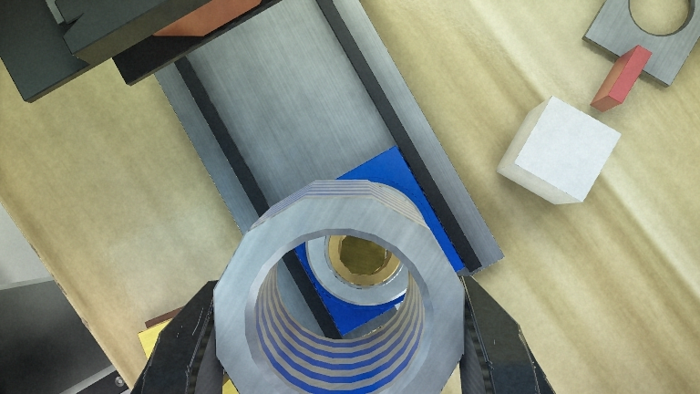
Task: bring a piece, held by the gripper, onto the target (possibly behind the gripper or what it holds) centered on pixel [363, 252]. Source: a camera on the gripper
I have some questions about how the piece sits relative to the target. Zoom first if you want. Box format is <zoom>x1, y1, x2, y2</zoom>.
<zoom>160, 124, 430, 394</zoom>
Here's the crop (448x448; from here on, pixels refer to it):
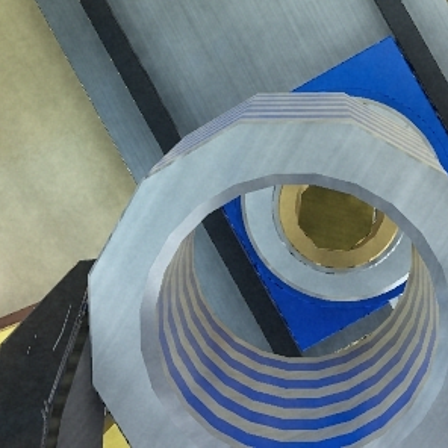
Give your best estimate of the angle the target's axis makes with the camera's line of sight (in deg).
3
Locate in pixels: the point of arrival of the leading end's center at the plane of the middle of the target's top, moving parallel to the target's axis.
x=304, y=246
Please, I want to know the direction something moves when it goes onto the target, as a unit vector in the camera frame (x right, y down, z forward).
[0.04, 0.03, 1.00]
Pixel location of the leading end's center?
x=302, y=249
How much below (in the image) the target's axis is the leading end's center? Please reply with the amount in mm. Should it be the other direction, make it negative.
5.0
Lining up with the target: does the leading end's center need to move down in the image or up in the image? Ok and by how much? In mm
5.0 mm up
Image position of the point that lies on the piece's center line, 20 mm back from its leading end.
x=300, y=279
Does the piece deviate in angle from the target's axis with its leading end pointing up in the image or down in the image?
Up
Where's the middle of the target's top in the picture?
x=336, y=213
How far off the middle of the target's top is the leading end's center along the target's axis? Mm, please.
Unclear from nearly end-on: about 3 to 22 mm. A look from the side would help.
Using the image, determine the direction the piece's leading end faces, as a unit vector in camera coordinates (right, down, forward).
[0.00, -0.09, 1.00]
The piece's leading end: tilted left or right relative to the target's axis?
Left
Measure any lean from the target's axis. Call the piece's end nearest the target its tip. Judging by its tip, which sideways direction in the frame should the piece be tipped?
Right
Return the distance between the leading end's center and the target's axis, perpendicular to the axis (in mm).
7.0
